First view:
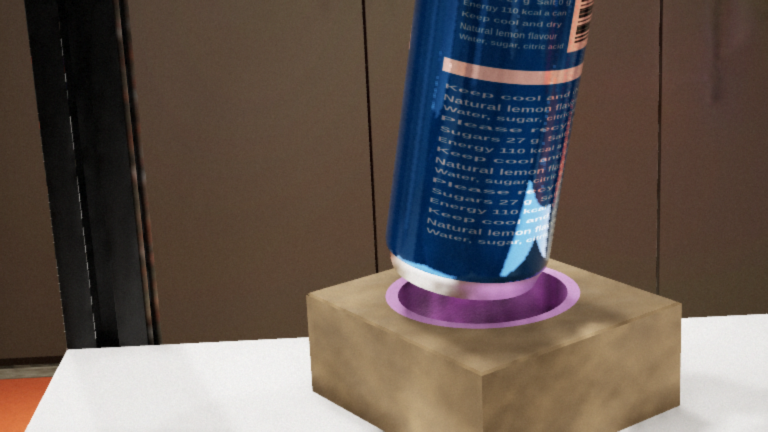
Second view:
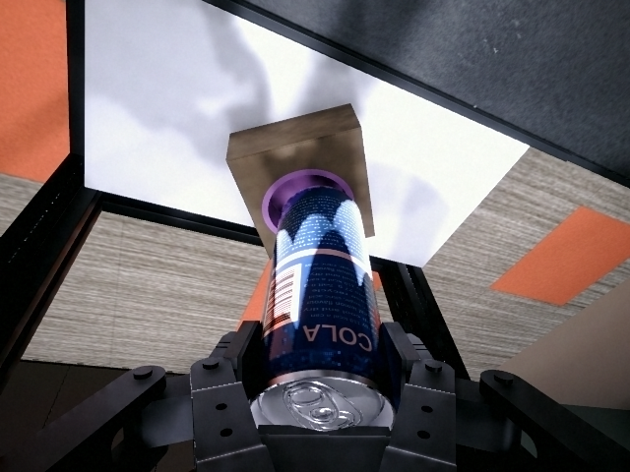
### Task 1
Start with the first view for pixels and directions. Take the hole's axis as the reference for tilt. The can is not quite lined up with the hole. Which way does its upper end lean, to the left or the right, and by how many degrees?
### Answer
To the right, 9°
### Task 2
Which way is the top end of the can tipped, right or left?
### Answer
It's tipped right.
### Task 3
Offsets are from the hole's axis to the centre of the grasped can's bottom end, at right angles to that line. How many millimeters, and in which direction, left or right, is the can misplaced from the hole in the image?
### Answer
5.9 mm, left
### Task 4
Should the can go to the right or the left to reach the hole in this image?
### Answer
The right
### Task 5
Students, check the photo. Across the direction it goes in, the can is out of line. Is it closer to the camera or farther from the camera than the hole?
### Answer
Closer
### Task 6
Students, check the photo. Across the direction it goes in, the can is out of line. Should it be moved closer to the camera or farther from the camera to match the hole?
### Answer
Farther
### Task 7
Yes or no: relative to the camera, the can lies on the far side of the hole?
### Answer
No
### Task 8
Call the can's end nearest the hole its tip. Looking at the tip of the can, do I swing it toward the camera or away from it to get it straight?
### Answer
Toward
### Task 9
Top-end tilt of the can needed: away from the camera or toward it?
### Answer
The top end needs tilting 4° away from the camera.
